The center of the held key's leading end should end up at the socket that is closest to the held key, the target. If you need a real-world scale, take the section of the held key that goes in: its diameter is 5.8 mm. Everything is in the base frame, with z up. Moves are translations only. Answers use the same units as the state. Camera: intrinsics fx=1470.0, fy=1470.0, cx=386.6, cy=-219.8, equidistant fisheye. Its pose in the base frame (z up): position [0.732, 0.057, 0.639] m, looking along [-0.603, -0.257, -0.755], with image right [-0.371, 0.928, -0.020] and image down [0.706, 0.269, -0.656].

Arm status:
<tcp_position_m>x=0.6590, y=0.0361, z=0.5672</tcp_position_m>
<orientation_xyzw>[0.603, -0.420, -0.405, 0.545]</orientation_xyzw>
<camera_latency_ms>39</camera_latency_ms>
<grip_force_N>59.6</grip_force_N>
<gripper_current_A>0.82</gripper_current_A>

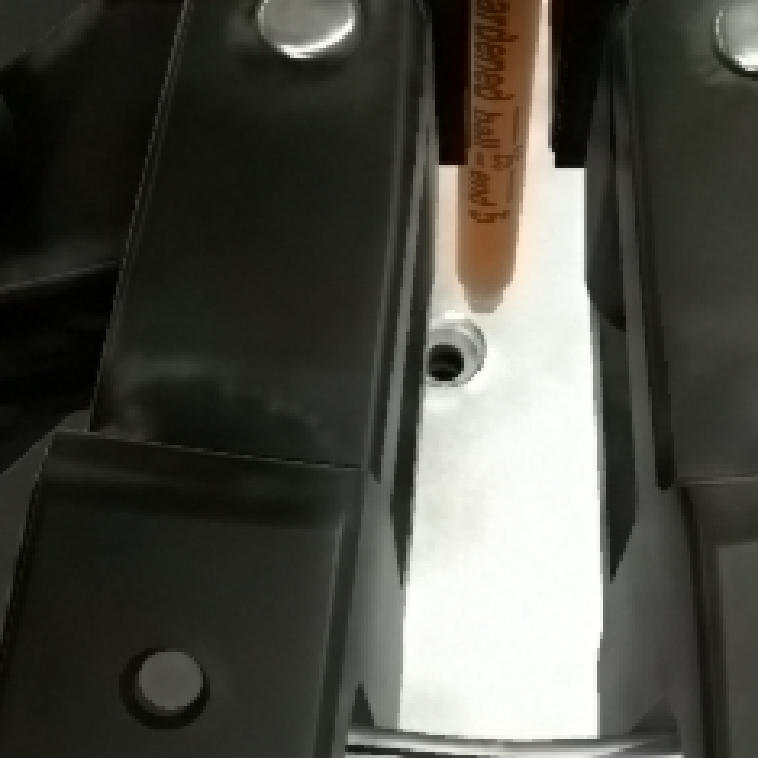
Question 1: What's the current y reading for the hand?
0.0361 m

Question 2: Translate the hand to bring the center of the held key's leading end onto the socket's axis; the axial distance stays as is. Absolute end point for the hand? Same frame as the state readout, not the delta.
x=0.6561, y=0.0300, z=0.5672
